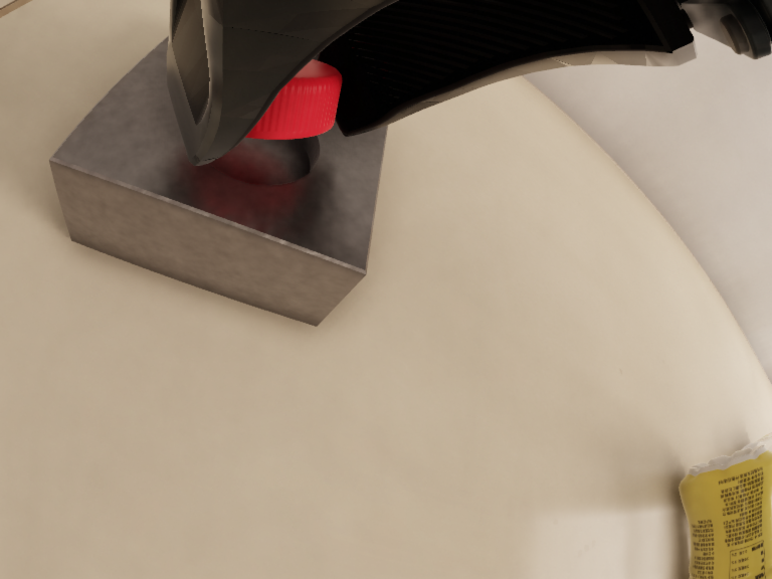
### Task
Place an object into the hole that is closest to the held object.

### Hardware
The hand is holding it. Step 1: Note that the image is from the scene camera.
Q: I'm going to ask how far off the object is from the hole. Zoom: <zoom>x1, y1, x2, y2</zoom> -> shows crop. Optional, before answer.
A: <zoom>130, 30, 350, 250</zoom>
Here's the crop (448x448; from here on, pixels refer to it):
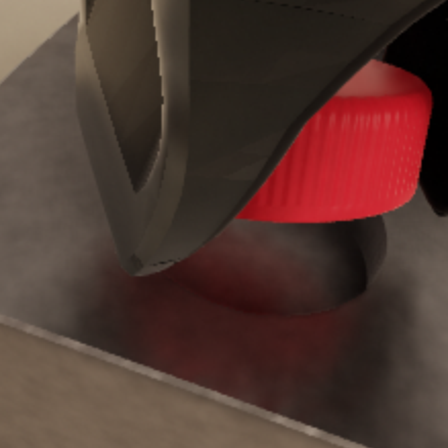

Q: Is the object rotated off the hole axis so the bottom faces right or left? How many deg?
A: 13 degrees right

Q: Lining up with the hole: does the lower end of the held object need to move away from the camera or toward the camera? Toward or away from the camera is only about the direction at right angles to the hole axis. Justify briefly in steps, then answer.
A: Bottom at [276, 170], hole at [262, 213]
Gap along the axis ≈ 7.8 mm
Pushed straight in, it lands at [258, 221]
Its miss has a component of 9.3 px toward the camera
Scale that way ≈ 5.82 px/mm
Offset = 9.3 / 5.82 = 1.6 mm
=> Away

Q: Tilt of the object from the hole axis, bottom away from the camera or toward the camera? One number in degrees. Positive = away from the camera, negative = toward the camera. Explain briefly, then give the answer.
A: If it were straight, the object would be seen about 52° from end-on
It's seen about 72° from end-on
Its back end leans 72 - 52 = 20° away from the camera, so its bottom points toward the camera
=> -20
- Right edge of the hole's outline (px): [386, 253]
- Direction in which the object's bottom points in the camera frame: [-0.24, 0.72, 0.65]
